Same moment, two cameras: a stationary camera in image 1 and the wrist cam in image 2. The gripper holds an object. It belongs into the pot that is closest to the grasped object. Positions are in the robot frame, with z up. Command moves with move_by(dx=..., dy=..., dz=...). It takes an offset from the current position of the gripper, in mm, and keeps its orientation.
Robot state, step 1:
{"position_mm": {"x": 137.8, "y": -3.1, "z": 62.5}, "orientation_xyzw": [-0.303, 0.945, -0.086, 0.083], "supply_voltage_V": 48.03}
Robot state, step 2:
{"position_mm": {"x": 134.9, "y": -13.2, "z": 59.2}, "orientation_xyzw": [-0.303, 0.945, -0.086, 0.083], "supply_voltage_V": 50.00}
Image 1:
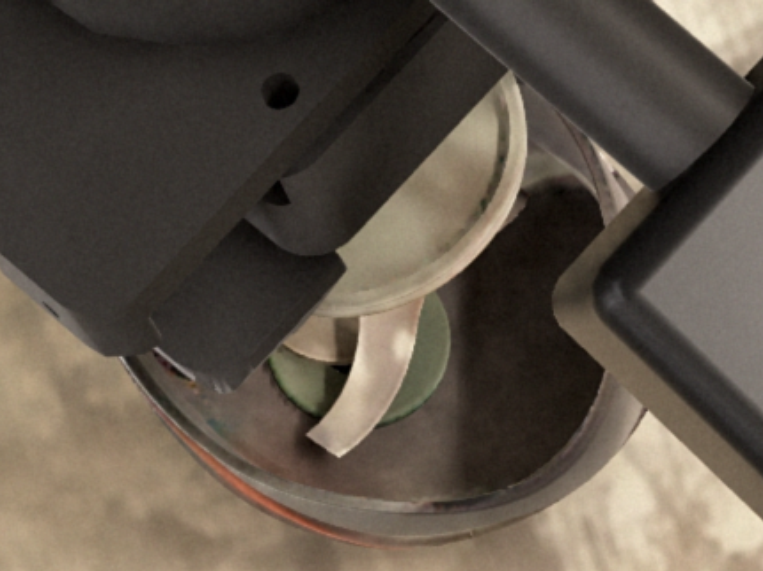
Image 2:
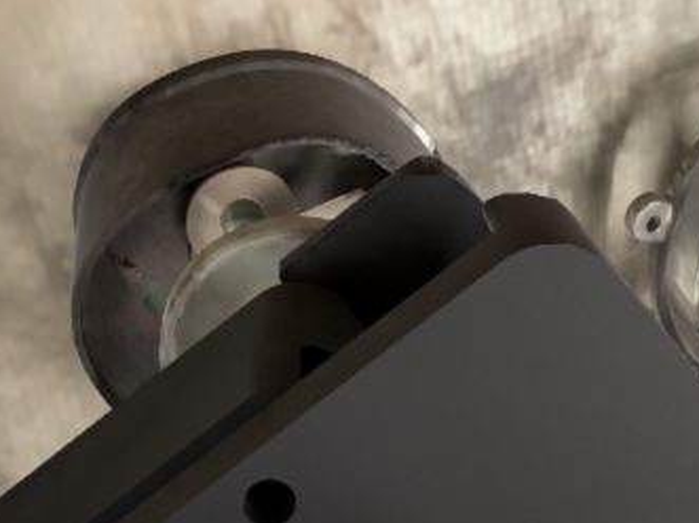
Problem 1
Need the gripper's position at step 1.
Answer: {"x": 137.8, "y": -3.1, "z": 62.5}
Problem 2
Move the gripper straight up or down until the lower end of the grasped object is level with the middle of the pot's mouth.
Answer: move_by(dx=0.0, dy=0.0, dz=-20.3)
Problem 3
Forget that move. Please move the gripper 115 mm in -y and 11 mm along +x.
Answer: move_by(dx=11.0, dy=-115.0, dz=0.0)
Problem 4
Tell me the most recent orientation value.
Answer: [-0.303, 0.945, -0.086, 0.083]
